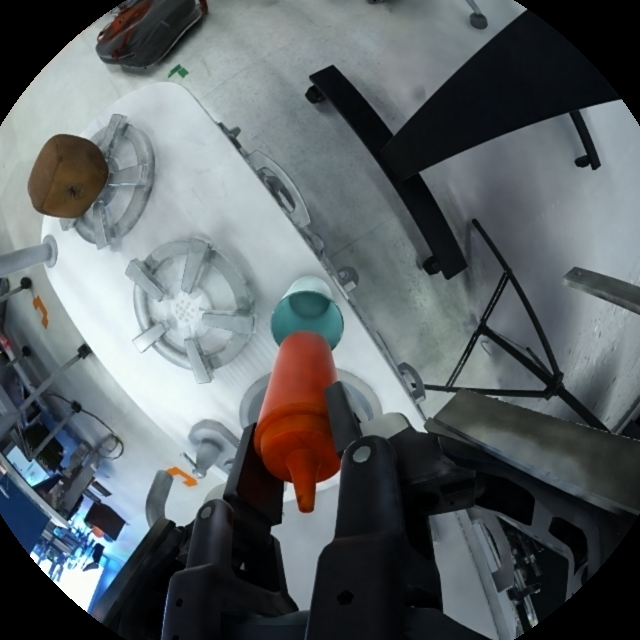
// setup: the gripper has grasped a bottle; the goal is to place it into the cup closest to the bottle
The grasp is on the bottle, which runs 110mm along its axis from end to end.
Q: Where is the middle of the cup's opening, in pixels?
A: (306, 327)

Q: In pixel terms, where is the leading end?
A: (305, 355)

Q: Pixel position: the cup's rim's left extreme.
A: (271, 323)

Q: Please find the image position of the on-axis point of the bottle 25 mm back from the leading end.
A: (304, 372)

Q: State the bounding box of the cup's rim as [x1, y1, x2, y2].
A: [272, 292, 342, 358]

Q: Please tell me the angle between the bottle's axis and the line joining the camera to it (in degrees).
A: 22.4°

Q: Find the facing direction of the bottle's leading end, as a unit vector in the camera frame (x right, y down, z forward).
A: [-0.05, -0.25, 0.97]

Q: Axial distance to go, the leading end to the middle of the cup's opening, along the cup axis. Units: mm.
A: 6.1 mm

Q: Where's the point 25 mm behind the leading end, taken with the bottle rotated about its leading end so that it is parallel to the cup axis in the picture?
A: (303, 376)

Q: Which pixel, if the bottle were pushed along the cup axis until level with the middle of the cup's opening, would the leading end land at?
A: (305, 351)

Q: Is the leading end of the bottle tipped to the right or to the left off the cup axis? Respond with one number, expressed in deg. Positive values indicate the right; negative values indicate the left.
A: -1.4

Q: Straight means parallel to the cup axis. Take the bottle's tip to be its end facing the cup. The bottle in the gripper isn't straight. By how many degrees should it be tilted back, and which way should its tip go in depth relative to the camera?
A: 6.1°, tip toward the camera

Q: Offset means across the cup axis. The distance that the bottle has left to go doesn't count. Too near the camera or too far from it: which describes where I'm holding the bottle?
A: Too far from it.

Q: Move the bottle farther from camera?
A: No
